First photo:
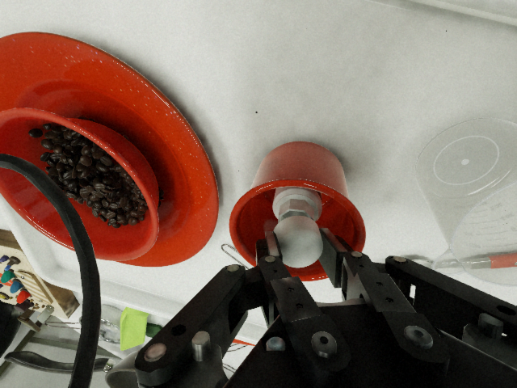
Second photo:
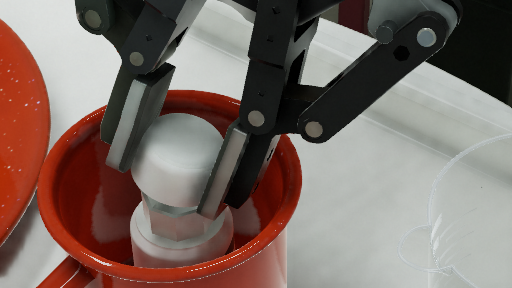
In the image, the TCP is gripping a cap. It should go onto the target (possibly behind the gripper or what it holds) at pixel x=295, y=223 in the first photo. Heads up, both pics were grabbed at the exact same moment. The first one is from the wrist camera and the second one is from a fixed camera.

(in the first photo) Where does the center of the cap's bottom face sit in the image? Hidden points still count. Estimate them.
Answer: (295, 235)
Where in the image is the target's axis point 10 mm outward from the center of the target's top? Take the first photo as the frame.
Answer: (294, 233)
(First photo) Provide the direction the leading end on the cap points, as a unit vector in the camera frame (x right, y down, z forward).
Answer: [-0.06, -0.46, 0.88]
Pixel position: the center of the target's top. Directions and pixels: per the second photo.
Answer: (178, 191)
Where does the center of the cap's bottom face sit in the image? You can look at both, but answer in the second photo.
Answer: (176, 172)
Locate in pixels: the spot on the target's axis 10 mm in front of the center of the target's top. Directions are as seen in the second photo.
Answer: (176, 171)
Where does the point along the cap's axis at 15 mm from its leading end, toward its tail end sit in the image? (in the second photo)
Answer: (185, 142)
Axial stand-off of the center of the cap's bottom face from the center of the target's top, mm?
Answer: 11 mm
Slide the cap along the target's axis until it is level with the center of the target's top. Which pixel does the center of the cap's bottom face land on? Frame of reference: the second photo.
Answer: (178, 194)
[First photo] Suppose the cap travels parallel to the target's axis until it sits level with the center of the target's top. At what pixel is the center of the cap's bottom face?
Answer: (296, 225)
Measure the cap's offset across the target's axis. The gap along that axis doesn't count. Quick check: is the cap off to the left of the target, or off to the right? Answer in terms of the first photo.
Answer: It's off to the right.
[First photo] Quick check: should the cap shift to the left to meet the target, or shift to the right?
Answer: It should shift to the left.
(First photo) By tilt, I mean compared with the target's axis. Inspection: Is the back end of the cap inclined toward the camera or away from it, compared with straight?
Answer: The back end is inclined 6.7° toward the camera.
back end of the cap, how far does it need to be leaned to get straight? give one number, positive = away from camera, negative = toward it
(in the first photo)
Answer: +6.7°
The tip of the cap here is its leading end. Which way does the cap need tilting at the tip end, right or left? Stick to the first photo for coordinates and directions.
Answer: Right
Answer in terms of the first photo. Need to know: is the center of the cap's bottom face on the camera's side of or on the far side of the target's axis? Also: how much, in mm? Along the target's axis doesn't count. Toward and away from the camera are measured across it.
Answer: Far side, 1 mm
